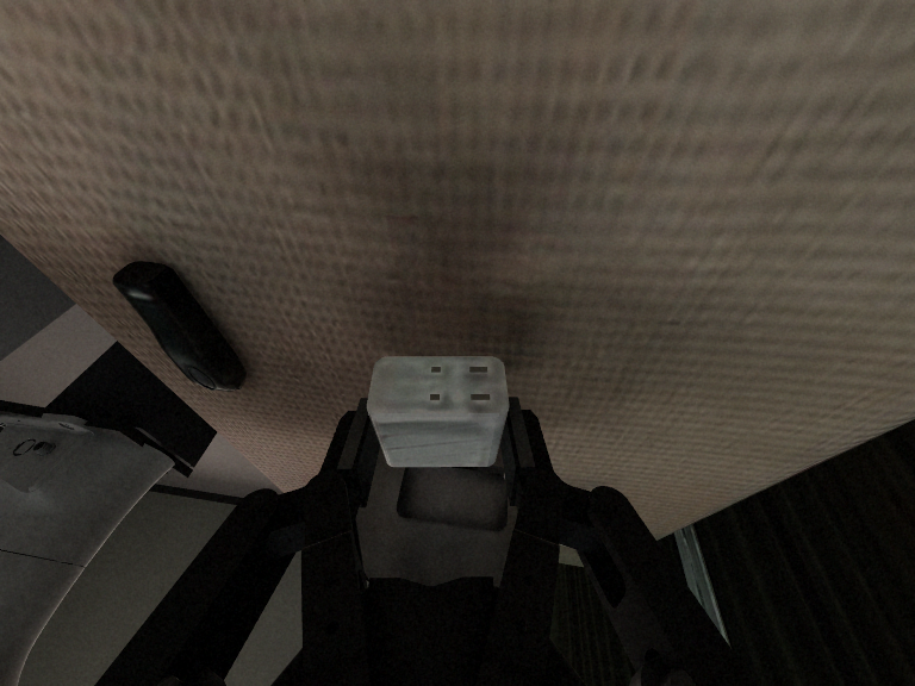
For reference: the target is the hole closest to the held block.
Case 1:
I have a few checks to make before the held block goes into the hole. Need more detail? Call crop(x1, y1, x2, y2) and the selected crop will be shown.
crop(330, 360, 560, 590)
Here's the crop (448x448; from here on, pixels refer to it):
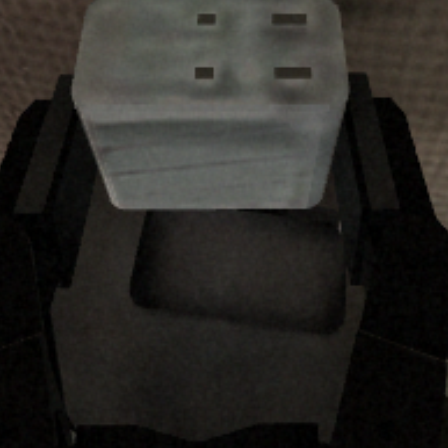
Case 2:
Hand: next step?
Roll the held block 8 degrees clockwise, as seen from its rear end. Shift the held block 6.1 mm to the right and 13.4 mm toward the viewer. Then slide it straight in.
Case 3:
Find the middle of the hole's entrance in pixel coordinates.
(241, 255)
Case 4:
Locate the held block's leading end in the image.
(217, 156)
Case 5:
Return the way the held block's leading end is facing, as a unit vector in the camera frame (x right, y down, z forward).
[-0.01, 0.65, 0.76]
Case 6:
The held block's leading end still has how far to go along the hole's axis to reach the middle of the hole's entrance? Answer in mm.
33.7 mm
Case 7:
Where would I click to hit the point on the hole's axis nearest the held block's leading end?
(242, 208)
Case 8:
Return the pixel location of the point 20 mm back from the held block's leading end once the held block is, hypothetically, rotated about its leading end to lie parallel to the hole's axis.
(215, 117)
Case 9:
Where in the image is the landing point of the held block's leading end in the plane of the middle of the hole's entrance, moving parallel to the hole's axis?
(219, 208)
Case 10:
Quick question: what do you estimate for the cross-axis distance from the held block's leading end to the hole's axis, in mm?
14.7
